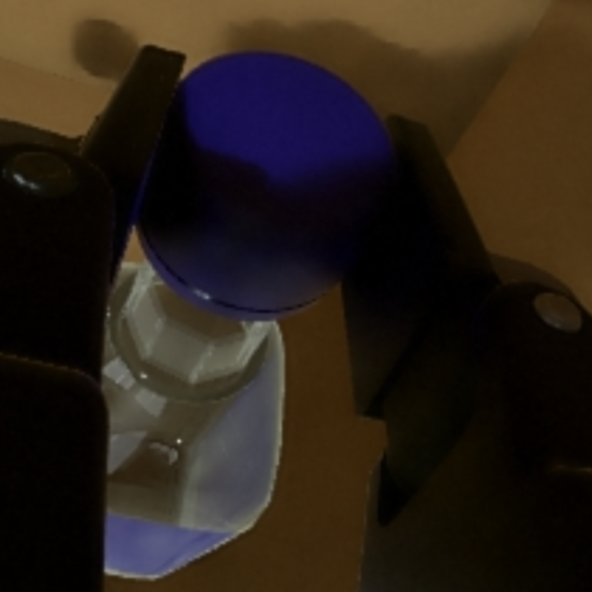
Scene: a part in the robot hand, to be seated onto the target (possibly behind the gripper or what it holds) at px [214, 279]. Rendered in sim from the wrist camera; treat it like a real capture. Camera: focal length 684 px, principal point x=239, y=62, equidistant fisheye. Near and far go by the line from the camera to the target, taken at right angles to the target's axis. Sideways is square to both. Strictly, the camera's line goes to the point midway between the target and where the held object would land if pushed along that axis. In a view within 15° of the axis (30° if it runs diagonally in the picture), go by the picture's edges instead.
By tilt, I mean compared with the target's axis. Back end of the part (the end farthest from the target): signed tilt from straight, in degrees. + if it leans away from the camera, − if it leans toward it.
-6°

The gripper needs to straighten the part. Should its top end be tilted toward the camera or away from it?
away

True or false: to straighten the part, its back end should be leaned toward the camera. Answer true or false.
false

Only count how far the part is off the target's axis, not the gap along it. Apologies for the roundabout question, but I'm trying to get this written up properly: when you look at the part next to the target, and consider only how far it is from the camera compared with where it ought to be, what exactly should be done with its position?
Move it farther from the camera

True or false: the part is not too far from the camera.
True
